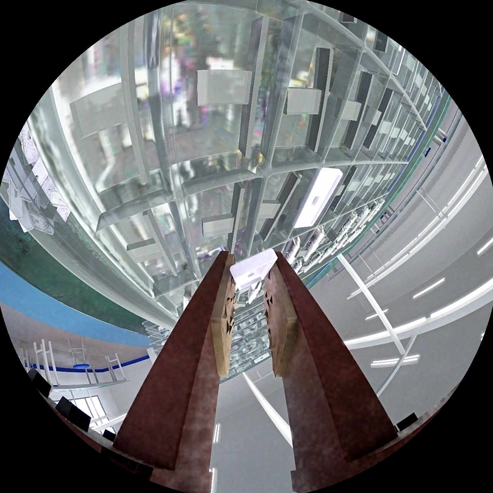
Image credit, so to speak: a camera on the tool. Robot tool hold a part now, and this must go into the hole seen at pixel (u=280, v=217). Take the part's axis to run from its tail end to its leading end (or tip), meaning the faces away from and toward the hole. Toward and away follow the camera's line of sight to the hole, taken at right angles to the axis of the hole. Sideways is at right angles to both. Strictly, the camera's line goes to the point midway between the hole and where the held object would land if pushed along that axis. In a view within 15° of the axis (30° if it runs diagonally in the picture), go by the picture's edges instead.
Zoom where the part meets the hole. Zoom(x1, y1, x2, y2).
zoom(110, 120, 380, 390)
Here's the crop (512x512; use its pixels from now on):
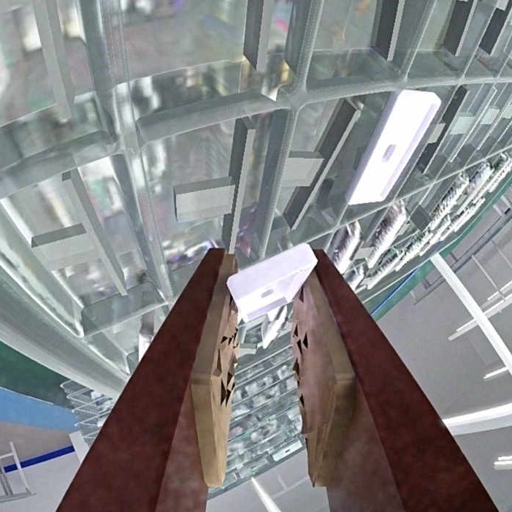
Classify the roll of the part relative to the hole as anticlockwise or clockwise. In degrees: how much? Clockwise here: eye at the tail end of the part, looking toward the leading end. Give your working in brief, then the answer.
Across its leading end, its midline runs from x=233, y=299 to x=293, y=271
Matched to the hole, that would run from x=233, y=298 to x=292, y=273
So it's rolled about 12° anticlockwise
Answer: Anticlockwise, 12°
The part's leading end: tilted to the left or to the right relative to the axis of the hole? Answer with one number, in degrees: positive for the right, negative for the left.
7
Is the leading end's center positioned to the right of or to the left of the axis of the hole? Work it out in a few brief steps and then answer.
Leading end at x=264, y=285, hole at x=323, y=184
Gap along the axis ≈ 10.8 mm
Pushed straight in, it lands at x=236, y=240
Its miss has a component of 104.3 px to the left
Scale that way ≈ 5.14 px/mm
Offset = 104.3 / 5.14 = 20.3 mm
Answer: Left
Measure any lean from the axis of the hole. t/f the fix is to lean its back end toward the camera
true
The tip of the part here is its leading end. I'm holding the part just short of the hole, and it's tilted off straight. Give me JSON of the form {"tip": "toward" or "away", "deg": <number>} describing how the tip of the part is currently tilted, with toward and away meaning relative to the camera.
{"tip": "toward", "deg": 9}
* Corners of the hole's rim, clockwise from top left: x=301, y=106, x=396, y=91, x=334, y=227, x=264, y=258
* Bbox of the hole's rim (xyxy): [264, 91, 396, 258]
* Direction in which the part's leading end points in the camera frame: [-0.43, -0.85, 0.29]
